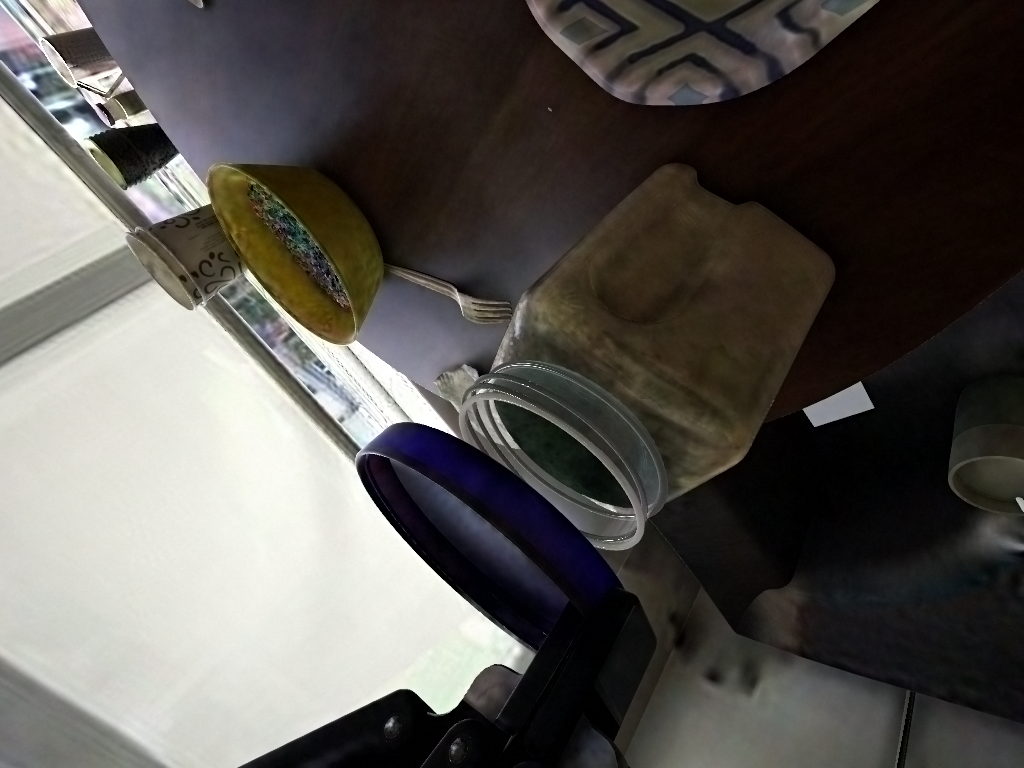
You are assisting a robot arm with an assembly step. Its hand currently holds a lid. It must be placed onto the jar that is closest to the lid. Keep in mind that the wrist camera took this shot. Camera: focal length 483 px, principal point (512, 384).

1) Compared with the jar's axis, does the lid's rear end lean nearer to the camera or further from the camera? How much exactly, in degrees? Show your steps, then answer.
If it were straight, the lid would be seen about 74° from end-on
It's seen about 74° from end-on
Its rear end leans 74 - 74 = 0°
=> 0°
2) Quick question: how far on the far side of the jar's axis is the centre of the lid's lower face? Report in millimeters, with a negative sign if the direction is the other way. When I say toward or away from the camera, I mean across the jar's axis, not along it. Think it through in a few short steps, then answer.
Leading end at (498, 536), jar at (541, 478)
Gap along the axis ≈ 33.2 mm
Pushed straight on, it lands at (555, 461)
Its miss has a component of 21.3 px nearer to the camera
Scale that way ≈ 1.14 px/mm
Offset = 21.3 / 1.14 = 18.7 mm
=> -18.7
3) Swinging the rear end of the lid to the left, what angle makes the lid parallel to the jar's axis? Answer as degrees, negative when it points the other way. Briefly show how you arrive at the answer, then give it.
Leading end at (498, 536)
10 mm back along its center line: (479, 561)
If it were straight, that would be at (479, 562)
The difference has a component of 0.6 px to the left
At about 3.29 px/mm, that's 0.6 / 3.29 = 0.2 mm
Its rear end leans asin(0.2 / 10) = 1° that way, so its leading end points to the right
=> -1
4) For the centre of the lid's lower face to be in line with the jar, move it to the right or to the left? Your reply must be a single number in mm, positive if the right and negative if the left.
-0.3
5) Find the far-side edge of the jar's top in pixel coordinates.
(519, 507)
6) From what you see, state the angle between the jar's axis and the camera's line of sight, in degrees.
66°
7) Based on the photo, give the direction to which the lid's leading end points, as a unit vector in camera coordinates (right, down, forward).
[0.60, -0.63, 0.50]
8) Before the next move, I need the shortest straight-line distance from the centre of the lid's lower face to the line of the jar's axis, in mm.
18.7 mm
